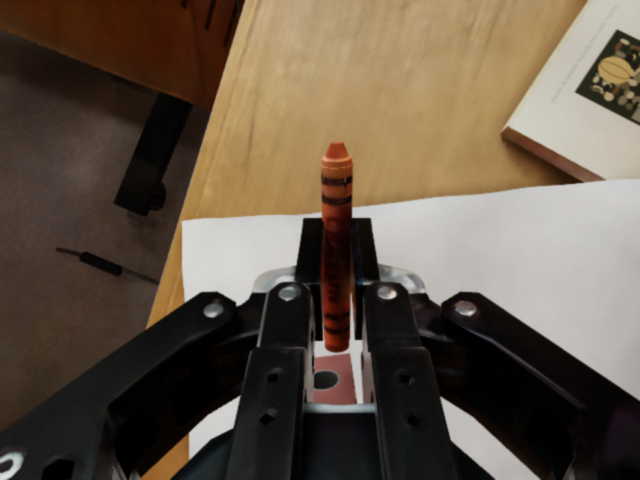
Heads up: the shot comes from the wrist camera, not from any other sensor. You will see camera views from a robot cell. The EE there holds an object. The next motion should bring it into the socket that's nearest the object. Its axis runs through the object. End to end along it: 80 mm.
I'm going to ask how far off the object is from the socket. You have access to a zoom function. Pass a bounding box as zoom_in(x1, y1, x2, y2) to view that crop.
zoom_in(250, 210, 450, 410)
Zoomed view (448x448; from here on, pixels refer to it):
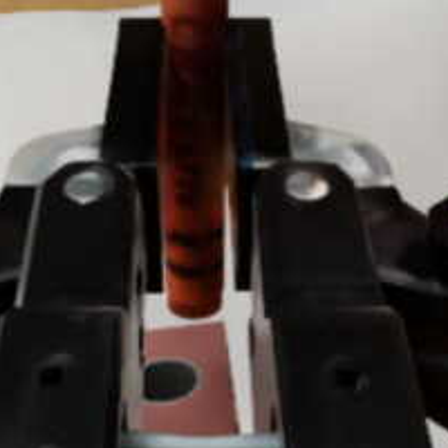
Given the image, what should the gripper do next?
Swing the object's rear end 7 degrees to the left, pivoting on its leading end. Shift the object 7.7 mm to the left and 3.4 mm further from the camera. Then slide it straight in.
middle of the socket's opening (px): (164, 380)
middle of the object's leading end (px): (195, 306)
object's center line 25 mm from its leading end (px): (194, 185)
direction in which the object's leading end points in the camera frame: [0.02, 0.89, 0.45]
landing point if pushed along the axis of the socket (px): (207, 386)
